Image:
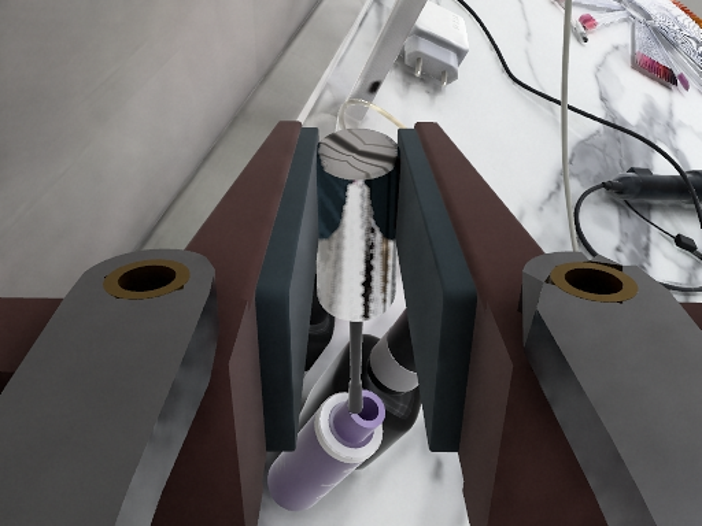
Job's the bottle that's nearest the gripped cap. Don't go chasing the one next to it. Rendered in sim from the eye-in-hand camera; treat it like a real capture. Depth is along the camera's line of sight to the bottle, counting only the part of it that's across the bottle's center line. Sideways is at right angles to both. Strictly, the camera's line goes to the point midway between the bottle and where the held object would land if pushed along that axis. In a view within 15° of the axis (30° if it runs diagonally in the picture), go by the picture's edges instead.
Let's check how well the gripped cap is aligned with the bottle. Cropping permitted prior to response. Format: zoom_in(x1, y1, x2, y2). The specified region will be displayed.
zoom_in(320, 310, 480, 470)
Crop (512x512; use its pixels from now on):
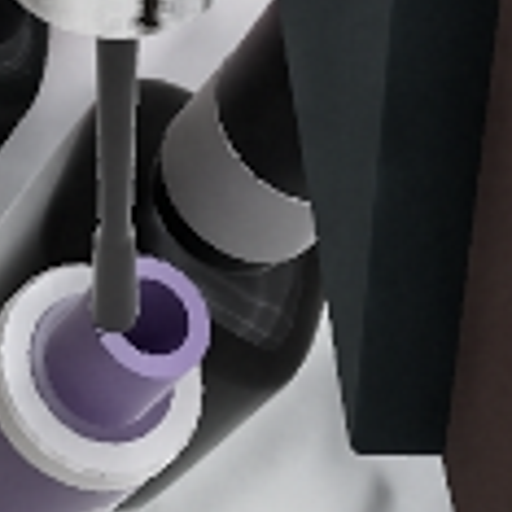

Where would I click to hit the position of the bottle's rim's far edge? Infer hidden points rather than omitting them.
(175, 291)

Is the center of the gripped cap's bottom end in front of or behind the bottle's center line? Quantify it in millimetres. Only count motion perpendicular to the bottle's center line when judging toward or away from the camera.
in front, 4.1 mm

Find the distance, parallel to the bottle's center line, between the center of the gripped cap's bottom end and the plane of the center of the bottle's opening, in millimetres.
2.5 mm

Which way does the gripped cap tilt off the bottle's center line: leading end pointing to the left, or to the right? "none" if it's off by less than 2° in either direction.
right

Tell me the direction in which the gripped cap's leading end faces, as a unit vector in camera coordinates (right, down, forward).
[0.00, 0.68, 0.73]

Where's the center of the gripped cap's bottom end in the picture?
(114, 312)

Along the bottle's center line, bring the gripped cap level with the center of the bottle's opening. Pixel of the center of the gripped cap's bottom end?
(103, 324)

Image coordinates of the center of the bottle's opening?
(151, 316)

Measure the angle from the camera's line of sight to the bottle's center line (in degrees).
35°

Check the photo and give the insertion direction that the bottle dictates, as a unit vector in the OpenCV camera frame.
[-0.39, 0.59, 0.71]

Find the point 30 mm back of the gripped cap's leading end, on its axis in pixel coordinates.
(116, 101)

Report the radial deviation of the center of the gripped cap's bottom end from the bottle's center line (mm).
4.8 mm
